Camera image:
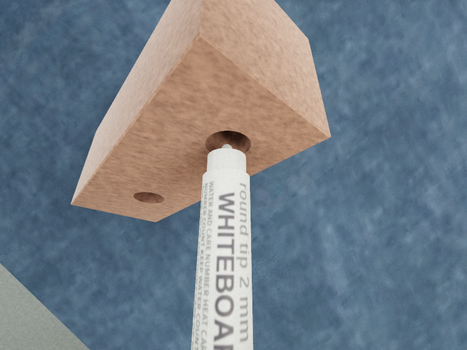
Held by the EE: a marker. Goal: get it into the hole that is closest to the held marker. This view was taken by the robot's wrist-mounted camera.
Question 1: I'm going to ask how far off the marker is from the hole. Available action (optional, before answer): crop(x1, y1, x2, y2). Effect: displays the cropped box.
crop(80, 70, 330, 320)
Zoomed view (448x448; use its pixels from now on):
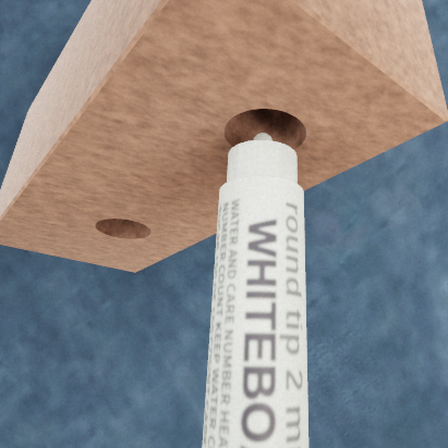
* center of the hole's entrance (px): (265, 134)
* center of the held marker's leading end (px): (263, 134)
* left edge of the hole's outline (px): (224, 133)
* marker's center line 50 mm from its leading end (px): (256, 411)
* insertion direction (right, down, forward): [0.01, -0.88, 0.47]
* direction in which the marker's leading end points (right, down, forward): [0.01, -0.92, 0.39]
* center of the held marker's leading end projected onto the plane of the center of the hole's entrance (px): (263, 126)

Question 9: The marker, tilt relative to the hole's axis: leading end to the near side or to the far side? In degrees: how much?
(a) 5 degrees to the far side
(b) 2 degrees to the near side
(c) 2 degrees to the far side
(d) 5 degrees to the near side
d

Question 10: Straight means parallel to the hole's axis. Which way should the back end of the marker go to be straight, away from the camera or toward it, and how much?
Toward the camera, 5 degrees.

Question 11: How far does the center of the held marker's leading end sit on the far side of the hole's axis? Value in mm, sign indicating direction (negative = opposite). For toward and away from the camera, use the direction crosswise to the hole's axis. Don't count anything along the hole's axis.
-3
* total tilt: 5 degrees
